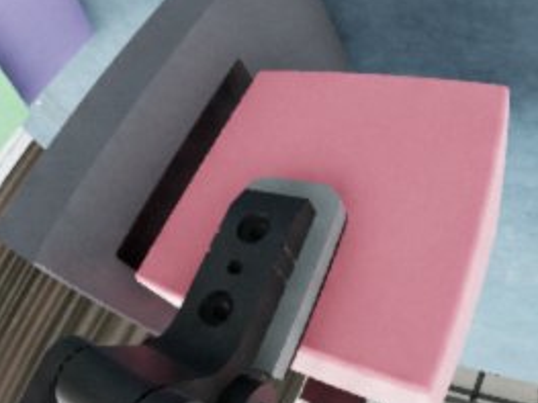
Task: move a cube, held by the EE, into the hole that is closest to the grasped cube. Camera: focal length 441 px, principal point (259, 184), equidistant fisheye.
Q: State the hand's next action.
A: Tilt the cube's back end 3° to the near side, pivoting on its leading end. Move the cube 3.6 mm toward the top of the picture. Then push it straight in.

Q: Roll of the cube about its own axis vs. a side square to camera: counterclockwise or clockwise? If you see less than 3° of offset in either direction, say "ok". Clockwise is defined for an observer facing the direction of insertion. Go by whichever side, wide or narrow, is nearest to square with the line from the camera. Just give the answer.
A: Clockwise

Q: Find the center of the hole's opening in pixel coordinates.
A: (241, 212)

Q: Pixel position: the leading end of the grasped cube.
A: (252, 226)

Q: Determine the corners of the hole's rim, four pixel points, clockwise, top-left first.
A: (238, 56), (317, 185), (244, 341), (114, 255)

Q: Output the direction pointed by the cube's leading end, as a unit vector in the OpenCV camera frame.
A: [-0.82, -0.18, 0.54]

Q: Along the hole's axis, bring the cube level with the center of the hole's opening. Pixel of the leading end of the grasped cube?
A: (239, 223)
